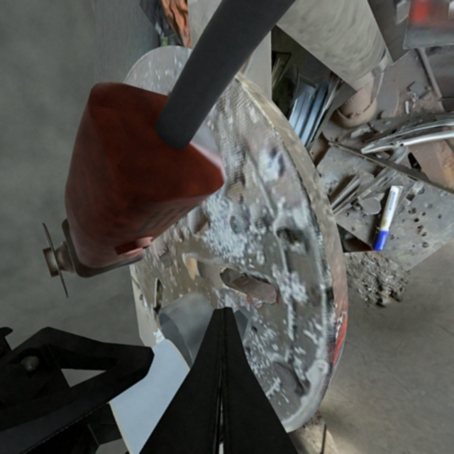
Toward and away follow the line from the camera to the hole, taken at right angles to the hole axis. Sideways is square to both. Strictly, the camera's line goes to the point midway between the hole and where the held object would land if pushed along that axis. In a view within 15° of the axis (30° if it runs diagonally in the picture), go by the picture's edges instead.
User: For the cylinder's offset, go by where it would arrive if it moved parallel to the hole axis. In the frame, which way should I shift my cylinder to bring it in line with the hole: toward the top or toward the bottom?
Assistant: top
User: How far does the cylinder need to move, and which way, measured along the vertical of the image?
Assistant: 12.7 mm toward the top
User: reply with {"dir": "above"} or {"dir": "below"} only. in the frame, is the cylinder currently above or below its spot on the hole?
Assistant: {"dir": "below"}
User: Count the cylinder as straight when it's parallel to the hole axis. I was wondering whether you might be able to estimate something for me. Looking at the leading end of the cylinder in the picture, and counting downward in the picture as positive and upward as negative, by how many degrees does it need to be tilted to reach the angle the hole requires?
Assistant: +3°
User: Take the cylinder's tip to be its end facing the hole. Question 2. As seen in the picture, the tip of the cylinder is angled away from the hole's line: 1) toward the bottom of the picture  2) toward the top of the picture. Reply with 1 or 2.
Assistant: 2
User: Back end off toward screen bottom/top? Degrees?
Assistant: Toward screen bottom, 3°
